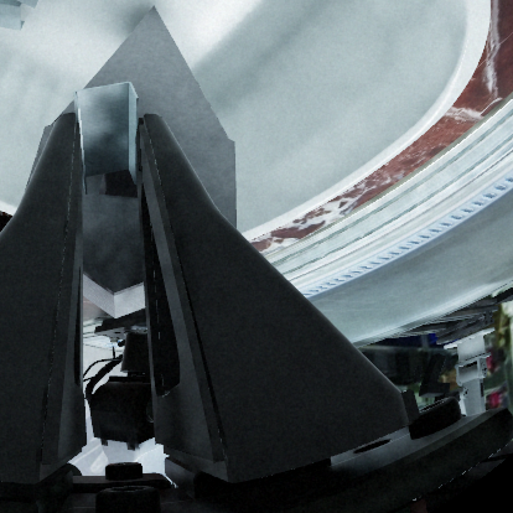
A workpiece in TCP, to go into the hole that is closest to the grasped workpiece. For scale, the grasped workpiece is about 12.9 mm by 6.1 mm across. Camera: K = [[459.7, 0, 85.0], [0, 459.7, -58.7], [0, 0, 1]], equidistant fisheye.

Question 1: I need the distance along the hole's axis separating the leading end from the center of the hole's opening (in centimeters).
0.21 cm
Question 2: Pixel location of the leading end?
(108,180)
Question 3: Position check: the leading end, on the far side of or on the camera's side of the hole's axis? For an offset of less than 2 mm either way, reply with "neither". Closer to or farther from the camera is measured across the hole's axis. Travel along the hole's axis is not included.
neither
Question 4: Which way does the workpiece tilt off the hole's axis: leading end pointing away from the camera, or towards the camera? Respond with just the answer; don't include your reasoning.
Towards
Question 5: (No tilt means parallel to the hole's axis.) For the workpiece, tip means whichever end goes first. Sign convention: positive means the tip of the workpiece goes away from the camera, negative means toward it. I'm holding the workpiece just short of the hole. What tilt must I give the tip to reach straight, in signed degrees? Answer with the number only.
10
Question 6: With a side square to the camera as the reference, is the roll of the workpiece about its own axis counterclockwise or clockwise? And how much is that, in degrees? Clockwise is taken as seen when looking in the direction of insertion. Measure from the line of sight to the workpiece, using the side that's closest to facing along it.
Counterclockwise, 12 degrees
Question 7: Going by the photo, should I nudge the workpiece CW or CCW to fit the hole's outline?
Nudge it 22° CW.
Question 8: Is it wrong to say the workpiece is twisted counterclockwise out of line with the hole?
No
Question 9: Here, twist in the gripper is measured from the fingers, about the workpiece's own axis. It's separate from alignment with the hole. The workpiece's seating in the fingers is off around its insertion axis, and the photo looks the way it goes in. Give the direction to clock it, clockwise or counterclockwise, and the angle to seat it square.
clockwise, 11°
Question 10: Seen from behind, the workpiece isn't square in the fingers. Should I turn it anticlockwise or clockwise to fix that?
clockwise
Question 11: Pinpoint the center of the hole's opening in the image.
(132,182)
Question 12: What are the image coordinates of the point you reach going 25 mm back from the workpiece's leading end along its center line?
(105,109)
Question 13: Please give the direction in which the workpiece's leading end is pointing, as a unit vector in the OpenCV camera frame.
[0.05, 0.93, 0.36]
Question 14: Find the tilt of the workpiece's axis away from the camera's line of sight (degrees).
39 degrees
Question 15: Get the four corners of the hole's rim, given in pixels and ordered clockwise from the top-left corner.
(104,165), (164,170), (161,199), (98,194)
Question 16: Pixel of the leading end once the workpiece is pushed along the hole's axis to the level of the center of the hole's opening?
(108,184)
